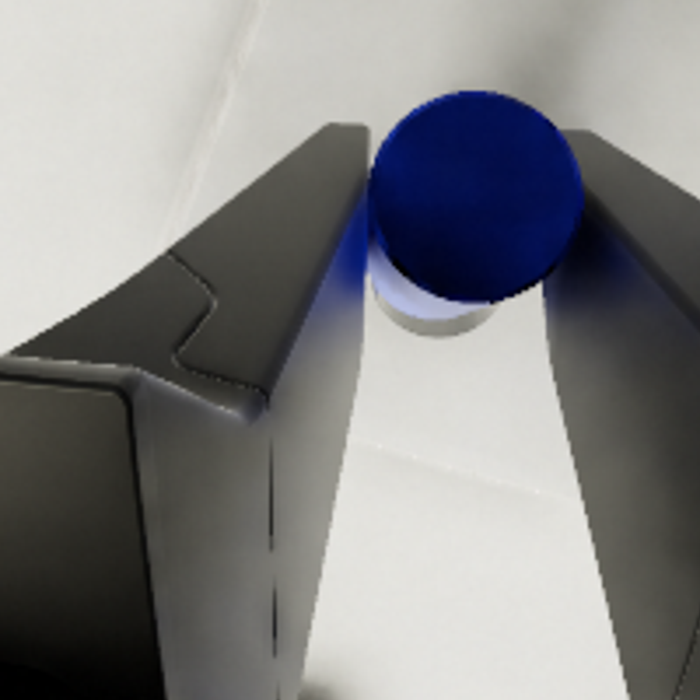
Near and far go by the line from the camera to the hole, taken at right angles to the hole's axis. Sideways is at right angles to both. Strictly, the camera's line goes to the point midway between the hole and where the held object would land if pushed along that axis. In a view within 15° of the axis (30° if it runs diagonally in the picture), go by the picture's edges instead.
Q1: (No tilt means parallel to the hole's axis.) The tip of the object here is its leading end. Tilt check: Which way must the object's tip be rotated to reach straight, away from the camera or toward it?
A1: The tip must be rotated 18° toward the camera.
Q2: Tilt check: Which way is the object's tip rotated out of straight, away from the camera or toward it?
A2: The tip is rotated 18° away from the camera.
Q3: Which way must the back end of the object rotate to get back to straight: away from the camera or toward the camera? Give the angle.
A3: Away from the camera, 18°
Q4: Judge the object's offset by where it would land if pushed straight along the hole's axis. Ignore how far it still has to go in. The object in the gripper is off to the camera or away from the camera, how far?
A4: To the camera, 4.7 mm.
